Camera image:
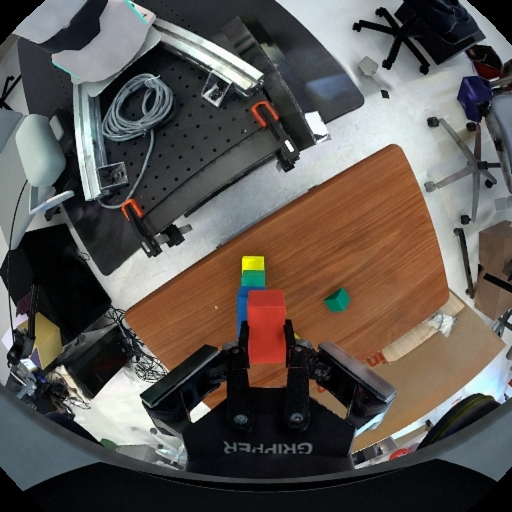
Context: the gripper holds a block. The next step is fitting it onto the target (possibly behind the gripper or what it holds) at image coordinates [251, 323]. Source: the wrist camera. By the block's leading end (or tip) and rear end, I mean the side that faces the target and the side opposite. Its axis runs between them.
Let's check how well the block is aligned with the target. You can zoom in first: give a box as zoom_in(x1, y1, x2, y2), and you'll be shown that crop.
zoom_in(190, 200, 350, 360)
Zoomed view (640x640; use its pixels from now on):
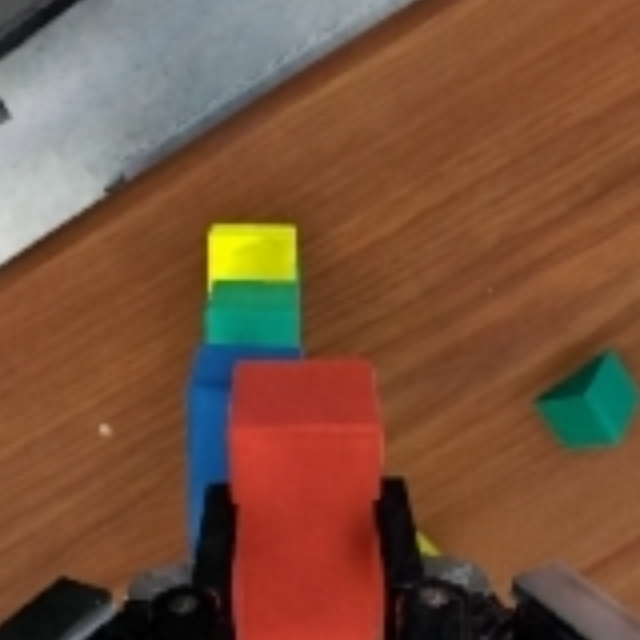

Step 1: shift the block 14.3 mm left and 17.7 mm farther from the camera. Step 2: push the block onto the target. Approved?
Not yet. Swing the block's rear end 3.5° closer to the camera, pivoting on its leading end. Turn it 2.8° clockwise, as seen from its rear end. Then make that move, and push it straight on.

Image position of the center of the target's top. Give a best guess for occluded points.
[244, 495]

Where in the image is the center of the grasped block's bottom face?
[304, 473]

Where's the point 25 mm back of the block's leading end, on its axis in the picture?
[305, 539]

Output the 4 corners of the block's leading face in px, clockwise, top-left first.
[234, 358], [371, 355], [365, 570], [246, 572]

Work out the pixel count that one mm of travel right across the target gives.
3.9

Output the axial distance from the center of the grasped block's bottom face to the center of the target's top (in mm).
17.7 mm

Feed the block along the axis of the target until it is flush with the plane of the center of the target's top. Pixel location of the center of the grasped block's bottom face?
[303, 437]

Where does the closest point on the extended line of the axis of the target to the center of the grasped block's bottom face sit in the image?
[240, 533]

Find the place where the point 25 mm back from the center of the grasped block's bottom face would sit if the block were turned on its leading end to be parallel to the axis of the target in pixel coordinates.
[305, 534]
